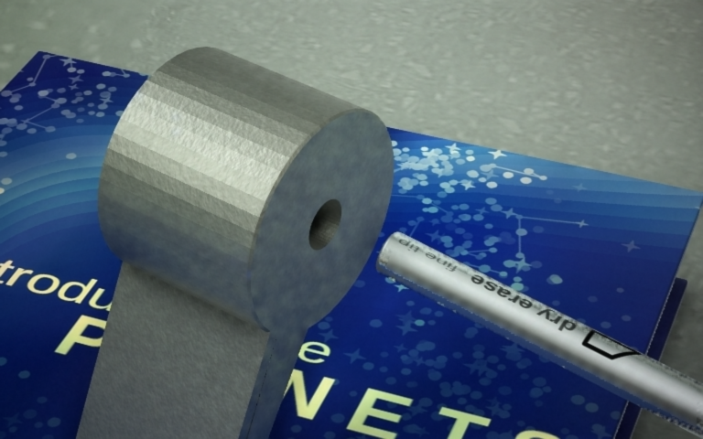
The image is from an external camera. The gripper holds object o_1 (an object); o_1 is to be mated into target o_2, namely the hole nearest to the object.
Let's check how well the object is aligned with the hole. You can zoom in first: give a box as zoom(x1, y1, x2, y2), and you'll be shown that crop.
zoom(240, 129, 550, 439)
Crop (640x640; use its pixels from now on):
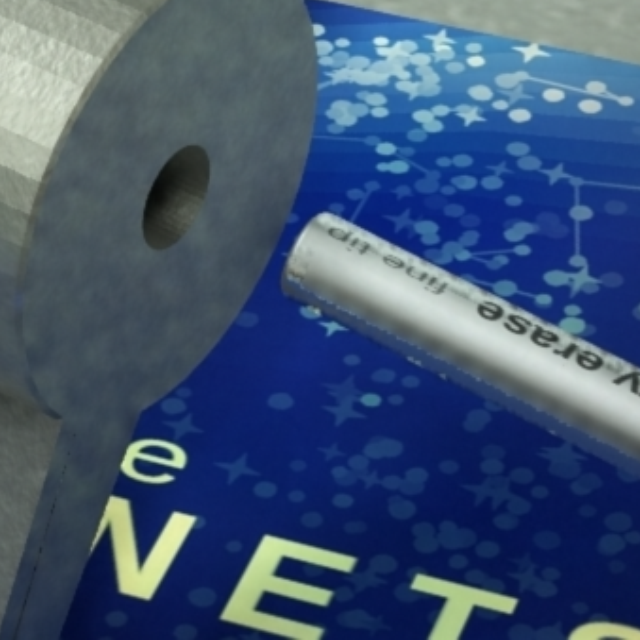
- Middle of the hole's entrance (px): (176,197)
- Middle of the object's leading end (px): (302,252)
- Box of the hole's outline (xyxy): [142, 144, 209, 250]
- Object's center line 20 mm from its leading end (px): (471,337)
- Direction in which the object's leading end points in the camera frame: [-0.84, -0.42, 0.33]
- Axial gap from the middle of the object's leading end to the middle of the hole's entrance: 15.6 mm
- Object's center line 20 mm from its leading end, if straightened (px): (466,326)
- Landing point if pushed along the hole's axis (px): (180,197)

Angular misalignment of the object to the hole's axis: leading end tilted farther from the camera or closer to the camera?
Closer

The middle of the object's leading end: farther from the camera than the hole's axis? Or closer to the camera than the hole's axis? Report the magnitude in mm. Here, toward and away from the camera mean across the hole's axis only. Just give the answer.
0.7 mm farther
